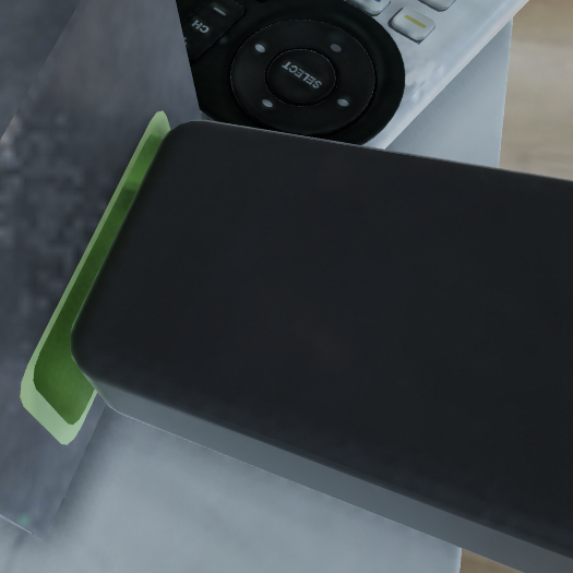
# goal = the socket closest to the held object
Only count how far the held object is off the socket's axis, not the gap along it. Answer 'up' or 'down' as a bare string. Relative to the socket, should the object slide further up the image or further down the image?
down
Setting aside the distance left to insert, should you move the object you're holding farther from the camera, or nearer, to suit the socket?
Nearer
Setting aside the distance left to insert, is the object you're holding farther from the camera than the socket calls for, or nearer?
Farther
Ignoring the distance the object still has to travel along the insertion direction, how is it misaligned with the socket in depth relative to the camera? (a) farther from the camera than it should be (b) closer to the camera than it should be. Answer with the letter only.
a
